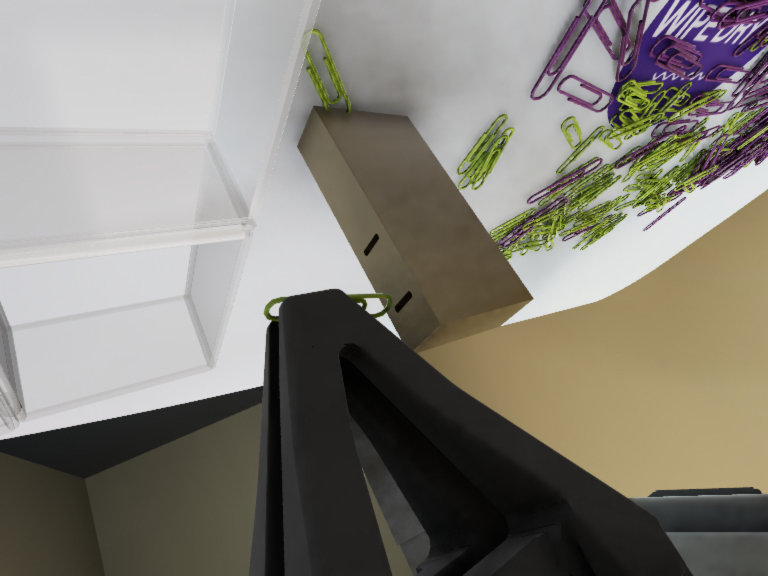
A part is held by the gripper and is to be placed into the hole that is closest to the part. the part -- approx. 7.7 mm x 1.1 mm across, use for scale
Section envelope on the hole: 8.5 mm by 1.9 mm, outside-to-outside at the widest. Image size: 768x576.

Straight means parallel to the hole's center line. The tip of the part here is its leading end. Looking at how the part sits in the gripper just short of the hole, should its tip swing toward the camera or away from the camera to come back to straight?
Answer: Its tip should swing 3° away from the camera.
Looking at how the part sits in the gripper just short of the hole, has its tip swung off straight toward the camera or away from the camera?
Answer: Its tip has swung 3° toward the camera.
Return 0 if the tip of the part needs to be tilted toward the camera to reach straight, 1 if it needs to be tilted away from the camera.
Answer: 1
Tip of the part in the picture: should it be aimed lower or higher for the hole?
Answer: higher
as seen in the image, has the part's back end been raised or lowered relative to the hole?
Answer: it's been raised.
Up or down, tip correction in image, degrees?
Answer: Up 8°
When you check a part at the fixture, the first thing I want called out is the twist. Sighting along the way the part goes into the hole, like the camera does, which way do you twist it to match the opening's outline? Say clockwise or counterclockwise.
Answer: clockwise
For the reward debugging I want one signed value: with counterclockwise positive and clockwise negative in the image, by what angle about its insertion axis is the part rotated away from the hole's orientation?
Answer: 20°
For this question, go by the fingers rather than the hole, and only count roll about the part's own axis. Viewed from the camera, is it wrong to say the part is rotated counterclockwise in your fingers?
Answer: No
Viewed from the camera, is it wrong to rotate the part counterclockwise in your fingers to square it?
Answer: Yes
